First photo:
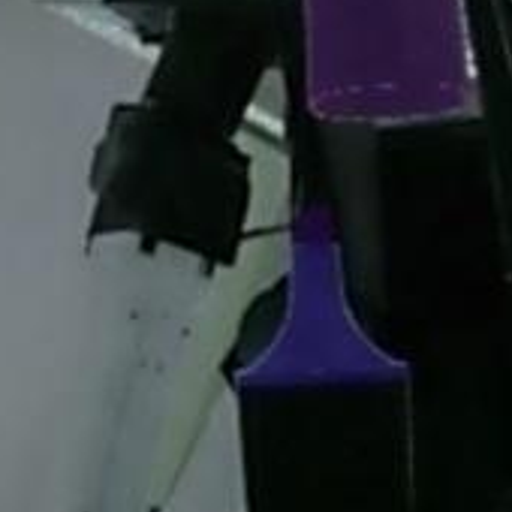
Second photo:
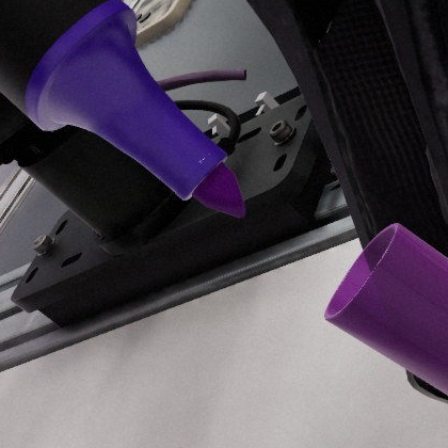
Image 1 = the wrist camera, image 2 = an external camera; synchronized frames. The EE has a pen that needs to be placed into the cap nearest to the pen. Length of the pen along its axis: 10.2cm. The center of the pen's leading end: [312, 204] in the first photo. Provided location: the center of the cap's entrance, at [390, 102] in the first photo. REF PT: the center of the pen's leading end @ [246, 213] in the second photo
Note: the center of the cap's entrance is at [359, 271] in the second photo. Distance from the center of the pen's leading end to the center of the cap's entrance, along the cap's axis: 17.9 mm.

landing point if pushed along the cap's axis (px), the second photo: [361, 289]
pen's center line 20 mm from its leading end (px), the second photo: [125, 106]
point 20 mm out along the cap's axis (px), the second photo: [242, 194]
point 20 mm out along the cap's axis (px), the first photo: [397, 218]
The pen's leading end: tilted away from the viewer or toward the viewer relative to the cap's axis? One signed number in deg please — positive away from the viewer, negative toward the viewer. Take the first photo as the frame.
-8
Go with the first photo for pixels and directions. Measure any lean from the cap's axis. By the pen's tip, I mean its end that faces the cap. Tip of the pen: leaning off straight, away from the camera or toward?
Toward
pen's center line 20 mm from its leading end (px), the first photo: [319, 330]
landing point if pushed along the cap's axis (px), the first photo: [307, 99]
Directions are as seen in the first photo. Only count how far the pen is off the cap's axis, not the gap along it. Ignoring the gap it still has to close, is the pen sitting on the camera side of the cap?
Yes
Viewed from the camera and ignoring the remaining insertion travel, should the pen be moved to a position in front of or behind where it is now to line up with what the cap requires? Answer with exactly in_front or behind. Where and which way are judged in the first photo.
behind
